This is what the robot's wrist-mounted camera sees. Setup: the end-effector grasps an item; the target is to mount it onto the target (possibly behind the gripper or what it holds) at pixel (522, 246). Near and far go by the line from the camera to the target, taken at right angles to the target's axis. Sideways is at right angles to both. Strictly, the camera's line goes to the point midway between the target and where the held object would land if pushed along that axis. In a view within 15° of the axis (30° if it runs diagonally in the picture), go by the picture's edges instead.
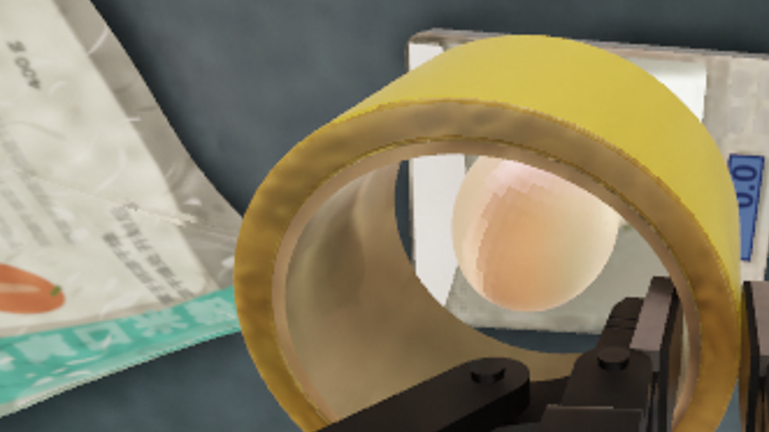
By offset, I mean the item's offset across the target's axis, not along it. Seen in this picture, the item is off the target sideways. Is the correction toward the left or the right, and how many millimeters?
Toward the left, 3.7 mm

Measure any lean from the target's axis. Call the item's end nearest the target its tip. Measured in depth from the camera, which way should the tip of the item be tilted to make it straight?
Away from the camera

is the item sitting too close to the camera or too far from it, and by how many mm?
too close to the camera, 11.7 mm

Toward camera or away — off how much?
11.7 mm toward the camera.
